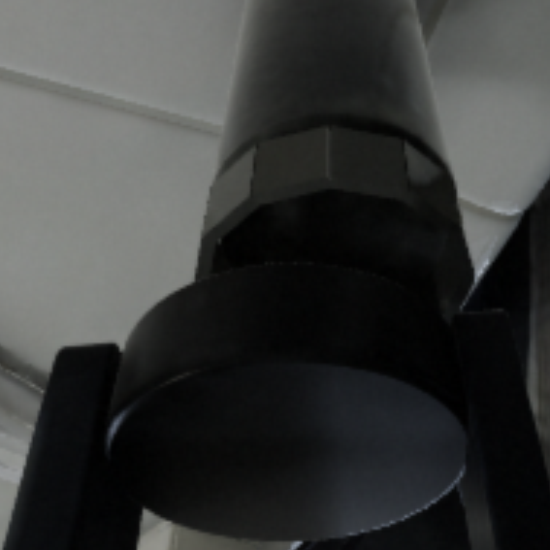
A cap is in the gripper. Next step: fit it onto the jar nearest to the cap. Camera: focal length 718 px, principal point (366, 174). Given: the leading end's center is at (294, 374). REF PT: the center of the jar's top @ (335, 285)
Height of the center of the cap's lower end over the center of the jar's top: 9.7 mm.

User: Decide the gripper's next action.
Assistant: Move the cap 5.5 mm to the right and 7.1 mm nearer to the camera. Then guide it straight on.
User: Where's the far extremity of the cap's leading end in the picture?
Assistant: (296, 458)
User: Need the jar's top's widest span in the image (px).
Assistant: 280 px
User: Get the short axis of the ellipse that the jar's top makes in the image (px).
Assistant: 192 px
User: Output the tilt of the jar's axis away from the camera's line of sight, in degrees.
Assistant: 48.0°
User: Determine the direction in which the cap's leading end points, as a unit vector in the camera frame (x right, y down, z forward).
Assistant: [-0.06, -0.65, 0.76]
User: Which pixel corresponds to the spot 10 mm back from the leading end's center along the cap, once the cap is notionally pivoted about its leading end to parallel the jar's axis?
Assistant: (292, 442)
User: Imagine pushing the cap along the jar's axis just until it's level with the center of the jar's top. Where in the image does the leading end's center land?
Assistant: (296, 318)
